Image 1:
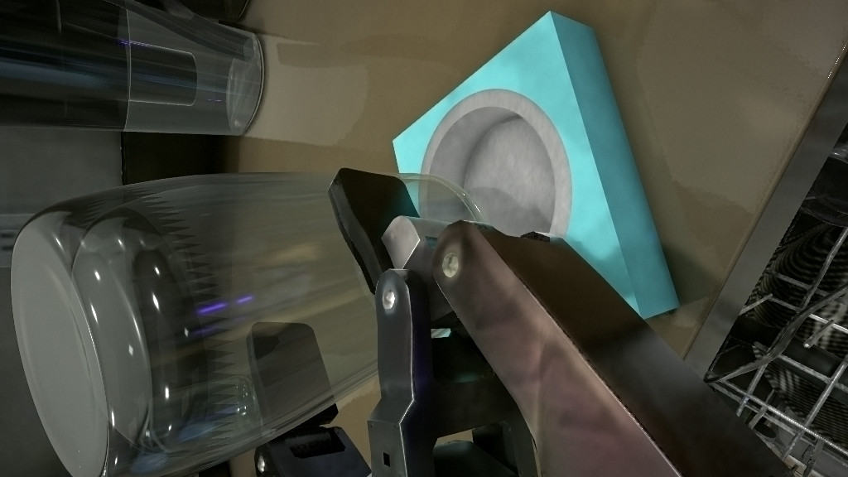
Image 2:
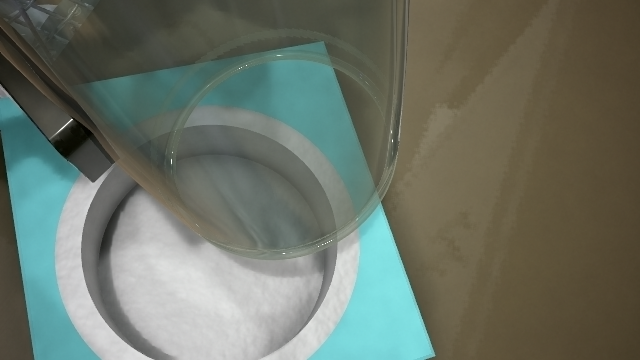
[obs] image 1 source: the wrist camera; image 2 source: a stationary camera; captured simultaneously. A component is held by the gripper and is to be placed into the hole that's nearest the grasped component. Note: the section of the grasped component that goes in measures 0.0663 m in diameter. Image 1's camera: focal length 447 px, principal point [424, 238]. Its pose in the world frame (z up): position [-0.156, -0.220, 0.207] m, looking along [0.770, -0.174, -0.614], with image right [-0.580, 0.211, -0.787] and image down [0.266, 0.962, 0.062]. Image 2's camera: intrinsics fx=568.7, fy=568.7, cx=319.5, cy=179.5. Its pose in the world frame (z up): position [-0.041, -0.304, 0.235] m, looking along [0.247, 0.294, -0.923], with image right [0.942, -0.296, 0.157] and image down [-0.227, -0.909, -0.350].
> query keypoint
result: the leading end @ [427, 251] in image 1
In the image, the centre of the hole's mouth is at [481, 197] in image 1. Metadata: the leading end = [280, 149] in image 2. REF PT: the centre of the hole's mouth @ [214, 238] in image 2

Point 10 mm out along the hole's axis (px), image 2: [213, 228]
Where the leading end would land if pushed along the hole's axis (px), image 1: [454, 248]
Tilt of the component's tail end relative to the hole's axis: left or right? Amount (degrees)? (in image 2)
16 degrees left
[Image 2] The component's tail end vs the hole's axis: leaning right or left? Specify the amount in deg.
16 degrees left
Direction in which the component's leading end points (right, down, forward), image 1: [0.58, -0.14, 0.80]
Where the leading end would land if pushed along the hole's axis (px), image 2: [275, 169]
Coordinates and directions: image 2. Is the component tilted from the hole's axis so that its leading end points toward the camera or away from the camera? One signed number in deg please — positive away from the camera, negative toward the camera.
-3
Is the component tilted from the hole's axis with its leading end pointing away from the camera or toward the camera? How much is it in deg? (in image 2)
3 degrees toward
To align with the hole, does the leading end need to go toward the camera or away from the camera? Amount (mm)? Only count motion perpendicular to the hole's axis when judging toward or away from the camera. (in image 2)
22.9 mm toward
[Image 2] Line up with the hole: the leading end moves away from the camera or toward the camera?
Toward
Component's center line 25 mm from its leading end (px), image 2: [260, 100]
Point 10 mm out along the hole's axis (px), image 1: [463, 197]
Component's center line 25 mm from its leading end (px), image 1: [388, 262]
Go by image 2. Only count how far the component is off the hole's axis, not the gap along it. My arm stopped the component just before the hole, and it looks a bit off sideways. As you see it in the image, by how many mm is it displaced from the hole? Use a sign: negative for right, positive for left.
-15.4 mm
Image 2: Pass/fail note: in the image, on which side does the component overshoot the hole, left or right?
Right
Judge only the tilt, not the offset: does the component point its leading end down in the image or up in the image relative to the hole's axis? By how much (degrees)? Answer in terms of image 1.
5 degrees up
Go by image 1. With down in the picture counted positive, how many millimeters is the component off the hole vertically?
21.0 mm
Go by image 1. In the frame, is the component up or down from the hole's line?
It's down from the line in the frame.
